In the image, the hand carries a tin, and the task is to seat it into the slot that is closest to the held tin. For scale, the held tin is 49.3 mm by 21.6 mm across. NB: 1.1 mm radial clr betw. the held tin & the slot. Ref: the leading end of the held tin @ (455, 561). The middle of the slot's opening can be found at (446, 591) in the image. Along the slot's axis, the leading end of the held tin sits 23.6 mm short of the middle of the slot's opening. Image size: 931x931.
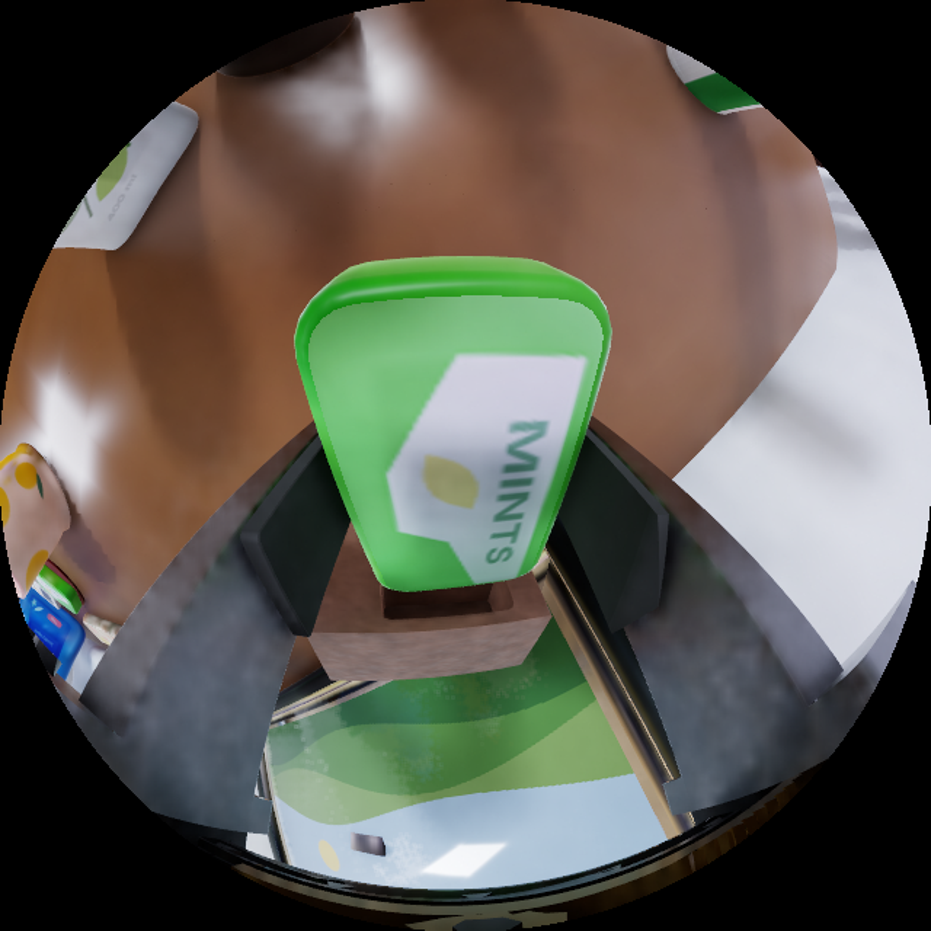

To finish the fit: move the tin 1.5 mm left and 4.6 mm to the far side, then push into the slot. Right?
Not yet. Tilt the tin's rear end 5 deg right and 14 deg to the far side, pivoting on its leading end. Roll it 2 deg counterclockwise, as seen from its rear end. Then make that move, and slide it straight in.

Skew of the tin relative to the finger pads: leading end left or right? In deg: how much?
0 deg

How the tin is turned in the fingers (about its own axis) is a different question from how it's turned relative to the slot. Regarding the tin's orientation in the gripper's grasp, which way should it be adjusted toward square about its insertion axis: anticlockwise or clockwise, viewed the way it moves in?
Clockwise

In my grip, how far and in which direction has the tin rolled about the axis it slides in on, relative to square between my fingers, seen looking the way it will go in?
6° counterclockwise
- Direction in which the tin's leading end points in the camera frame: [-0.02, 0.72, 0.70]
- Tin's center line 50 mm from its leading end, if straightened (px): (479, 421)
